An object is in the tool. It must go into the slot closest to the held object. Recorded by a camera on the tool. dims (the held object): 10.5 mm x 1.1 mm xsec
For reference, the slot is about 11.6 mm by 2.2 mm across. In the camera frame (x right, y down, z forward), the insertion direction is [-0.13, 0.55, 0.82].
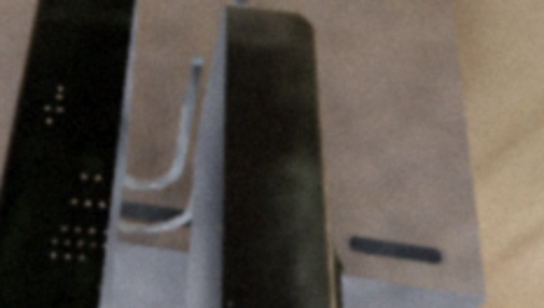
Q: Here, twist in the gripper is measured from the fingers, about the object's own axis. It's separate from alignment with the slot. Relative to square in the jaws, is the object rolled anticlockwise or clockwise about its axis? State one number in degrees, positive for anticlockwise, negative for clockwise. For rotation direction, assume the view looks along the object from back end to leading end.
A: 8

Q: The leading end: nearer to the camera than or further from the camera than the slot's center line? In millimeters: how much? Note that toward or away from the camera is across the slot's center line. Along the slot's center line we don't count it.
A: nearer, 3.6 mm

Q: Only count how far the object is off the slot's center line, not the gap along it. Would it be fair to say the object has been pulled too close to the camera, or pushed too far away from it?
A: pulled

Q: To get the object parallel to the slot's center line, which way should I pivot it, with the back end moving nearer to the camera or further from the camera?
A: further

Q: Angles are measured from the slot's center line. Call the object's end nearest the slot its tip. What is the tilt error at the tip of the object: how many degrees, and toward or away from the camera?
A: 2° away from the camera

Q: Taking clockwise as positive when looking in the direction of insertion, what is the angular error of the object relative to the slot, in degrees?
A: -12°
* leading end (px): [147, 231]
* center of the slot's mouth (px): [166, 215]
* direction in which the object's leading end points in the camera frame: [-0.11, 0.52, 0.85]
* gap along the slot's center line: 1.8 mm
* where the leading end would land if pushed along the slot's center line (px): [146, 238]
